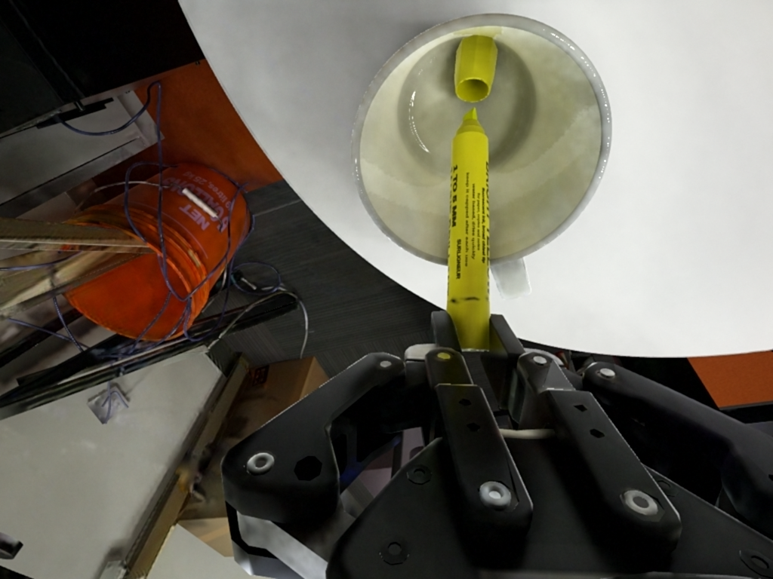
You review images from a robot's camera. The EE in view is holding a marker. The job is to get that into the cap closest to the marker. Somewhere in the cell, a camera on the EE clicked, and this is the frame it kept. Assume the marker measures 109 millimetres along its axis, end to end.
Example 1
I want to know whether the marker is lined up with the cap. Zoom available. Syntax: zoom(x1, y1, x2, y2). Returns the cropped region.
zoom(420, 40, 570, 190)
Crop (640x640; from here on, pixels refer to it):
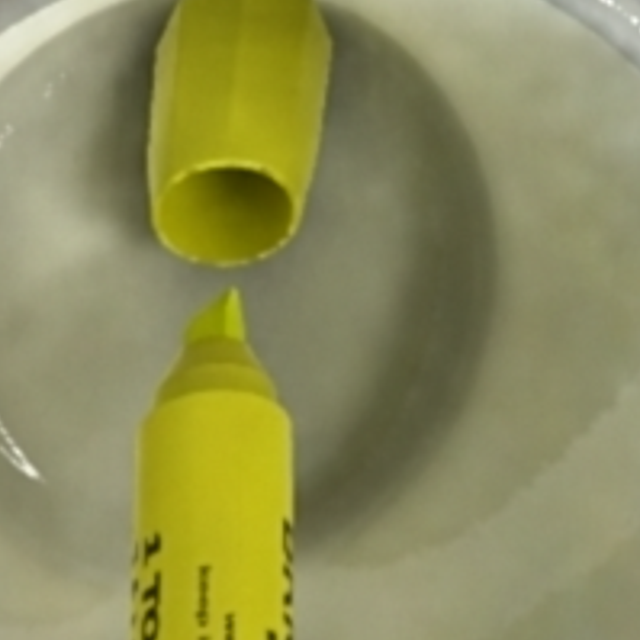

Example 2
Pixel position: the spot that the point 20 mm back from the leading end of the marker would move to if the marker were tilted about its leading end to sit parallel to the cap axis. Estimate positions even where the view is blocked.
(201, 459)

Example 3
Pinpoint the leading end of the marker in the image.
(218, 295)

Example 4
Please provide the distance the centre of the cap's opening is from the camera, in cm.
21.4 cm

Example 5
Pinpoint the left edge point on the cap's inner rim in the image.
(157, 213)

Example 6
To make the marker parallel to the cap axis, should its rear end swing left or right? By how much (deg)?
5° left

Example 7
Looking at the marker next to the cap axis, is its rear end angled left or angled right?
Right

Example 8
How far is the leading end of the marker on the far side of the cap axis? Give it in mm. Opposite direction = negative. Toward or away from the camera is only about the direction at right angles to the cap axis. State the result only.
-2.0

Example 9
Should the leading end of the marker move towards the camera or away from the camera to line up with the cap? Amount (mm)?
2.0 mm away

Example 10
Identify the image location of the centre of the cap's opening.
(225, 215)

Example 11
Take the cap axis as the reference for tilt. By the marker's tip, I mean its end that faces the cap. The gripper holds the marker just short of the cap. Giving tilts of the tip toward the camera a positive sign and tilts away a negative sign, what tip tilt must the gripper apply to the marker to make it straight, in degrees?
-4°

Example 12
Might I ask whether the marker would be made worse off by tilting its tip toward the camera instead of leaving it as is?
Yes

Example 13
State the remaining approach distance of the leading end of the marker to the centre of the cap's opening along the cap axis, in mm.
11.8 mm
